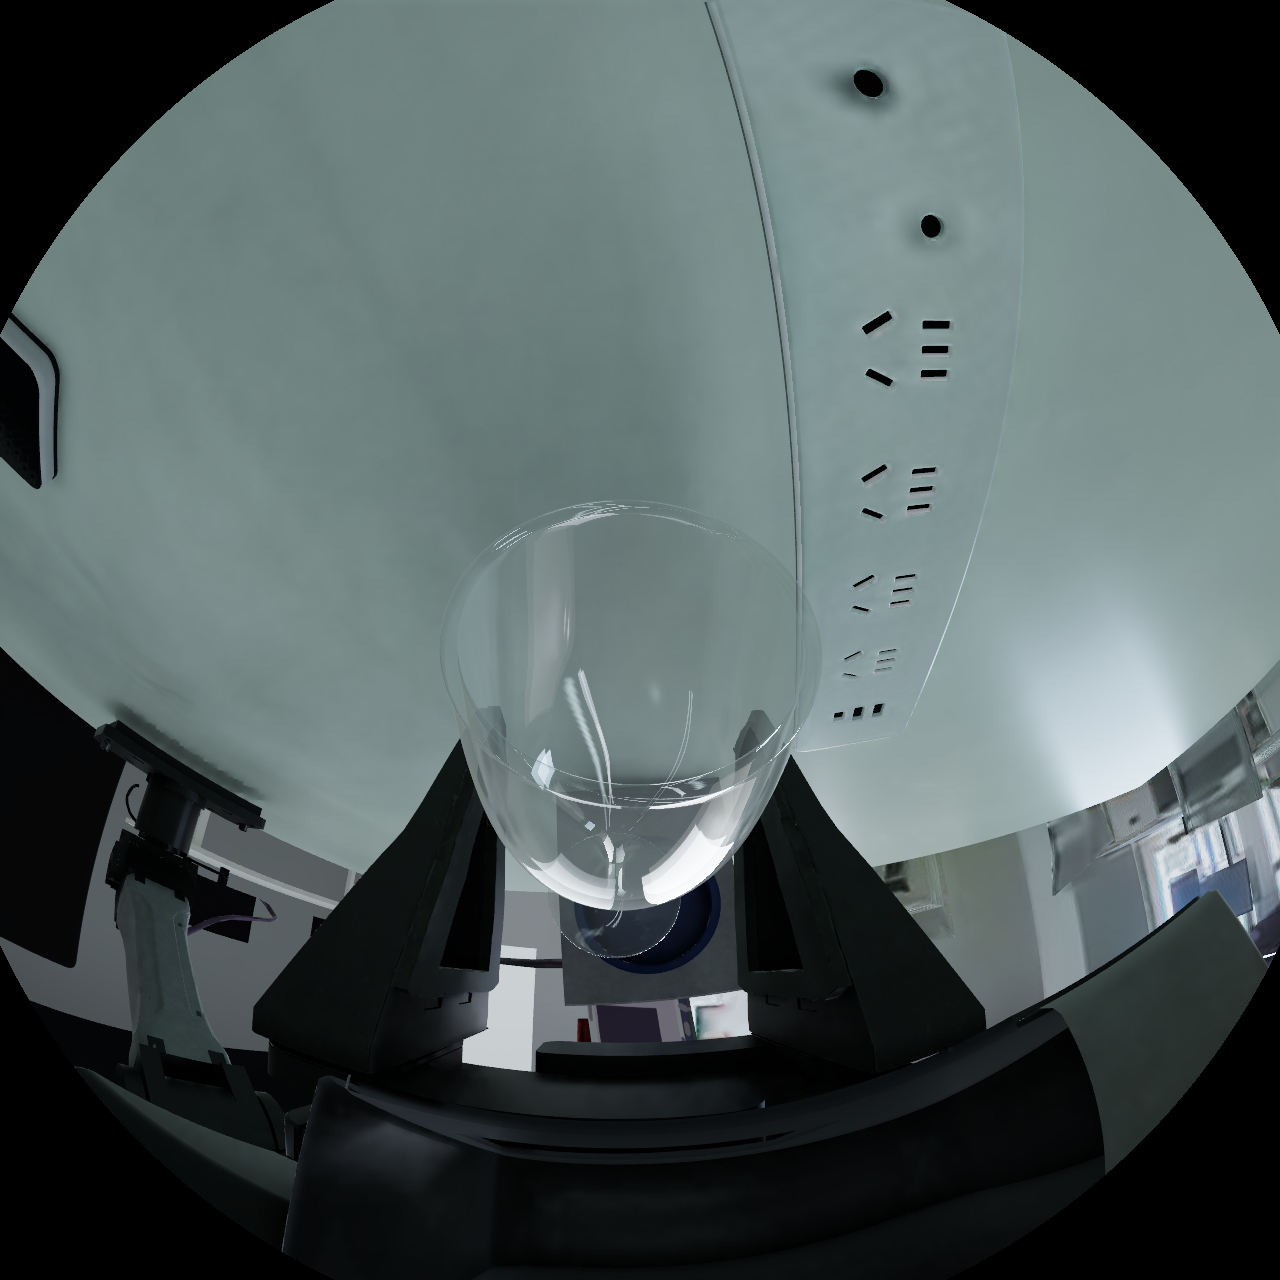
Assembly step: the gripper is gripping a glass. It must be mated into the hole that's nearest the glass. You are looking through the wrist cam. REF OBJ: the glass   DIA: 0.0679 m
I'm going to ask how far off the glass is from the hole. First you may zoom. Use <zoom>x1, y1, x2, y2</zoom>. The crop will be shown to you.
<zoom>360, 570, 900, 1110</zoom>
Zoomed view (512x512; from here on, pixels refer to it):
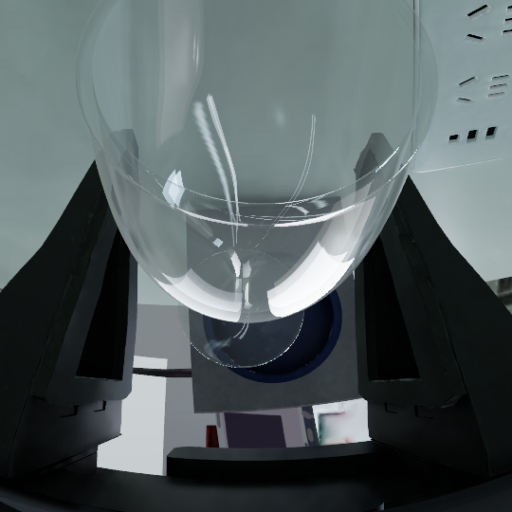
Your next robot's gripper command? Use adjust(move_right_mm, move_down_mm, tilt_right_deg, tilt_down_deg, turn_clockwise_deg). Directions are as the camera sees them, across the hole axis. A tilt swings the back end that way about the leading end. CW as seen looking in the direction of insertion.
adjust(16.3, 3.4, -6, 1, 0)
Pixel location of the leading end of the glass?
(241,307)
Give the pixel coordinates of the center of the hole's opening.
(272,316)
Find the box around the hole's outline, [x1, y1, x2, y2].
[211, 259, 333, 374]
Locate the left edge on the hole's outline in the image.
(211,315)
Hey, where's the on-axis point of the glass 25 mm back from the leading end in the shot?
(242,300)
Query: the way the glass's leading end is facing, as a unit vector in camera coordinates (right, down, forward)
[-0.06, 0.63, 0.78]
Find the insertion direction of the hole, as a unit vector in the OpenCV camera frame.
[0.04, 0.61, 0.79]
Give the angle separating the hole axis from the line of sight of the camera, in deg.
7
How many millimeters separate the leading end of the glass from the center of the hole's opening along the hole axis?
Unclear from nearly end-on: about 2 to 31 mm. A look from the side would settle it.
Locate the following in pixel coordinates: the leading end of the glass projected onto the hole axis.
(271,313)
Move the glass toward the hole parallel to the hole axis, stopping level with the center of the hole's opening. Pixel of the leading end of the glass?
(243,310)
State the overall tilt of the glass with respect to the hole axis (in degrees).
6
